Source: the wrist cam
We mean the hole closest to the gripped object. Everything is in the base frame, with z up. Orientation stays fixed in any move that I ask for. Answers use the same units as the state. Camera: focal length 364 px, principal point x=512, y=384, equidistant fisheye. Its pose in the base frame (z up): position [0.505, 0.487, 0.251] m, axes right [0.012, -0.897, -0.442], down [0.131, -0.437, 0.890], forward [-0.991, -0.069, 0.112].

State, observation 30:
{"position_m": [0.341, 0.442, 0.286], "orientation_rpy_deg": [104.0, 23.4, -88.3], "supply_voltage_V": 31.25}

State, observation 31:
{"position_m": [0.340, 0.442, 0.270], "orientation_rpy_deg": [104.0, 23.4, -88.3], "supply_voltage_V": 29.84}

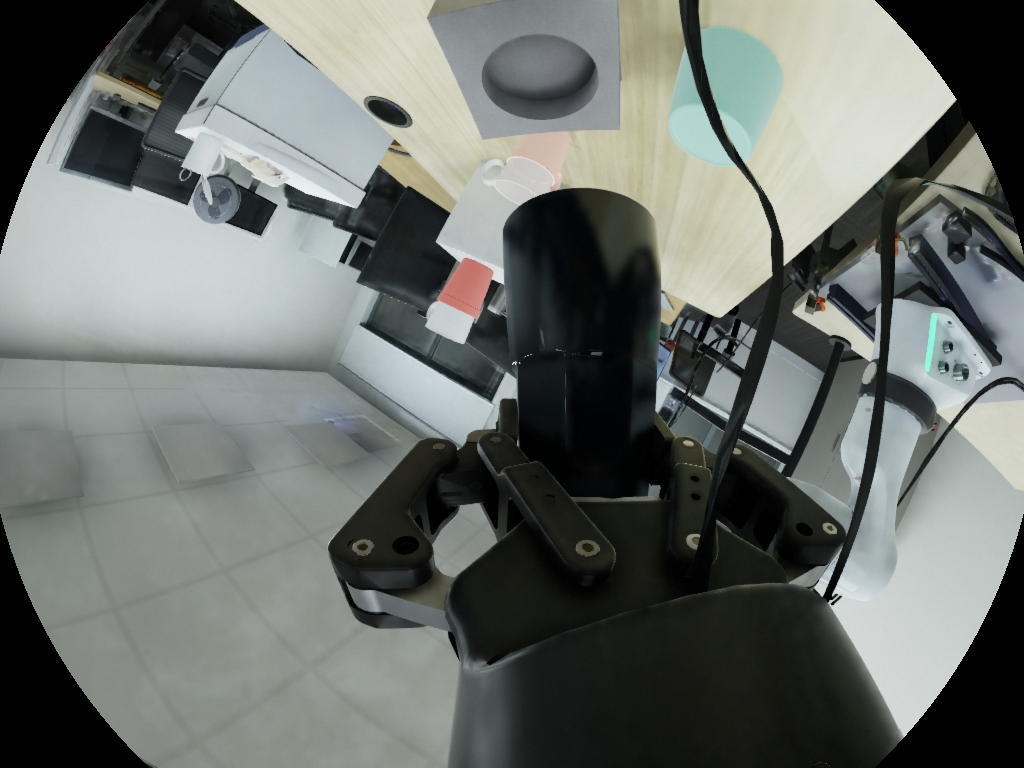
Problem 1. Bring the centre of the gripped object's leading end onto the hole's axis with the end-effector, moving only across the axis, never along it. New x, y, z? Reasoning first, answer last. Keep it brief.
Now at [0.340, 0.442, 0.270]
Move by [0.000, 0.019, 0.008]
x: 0.340 + 0.000 = 0.340
y: 0.442 + 0.019 = 0.461
z: 0.270 + 0.008 = 0.278
Answer: [0.340, 0.461, 0.278]
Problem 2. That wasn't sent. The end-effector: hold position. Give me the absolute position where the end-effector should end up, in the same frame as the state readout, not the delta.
[0.340, 0.442, 0.270]
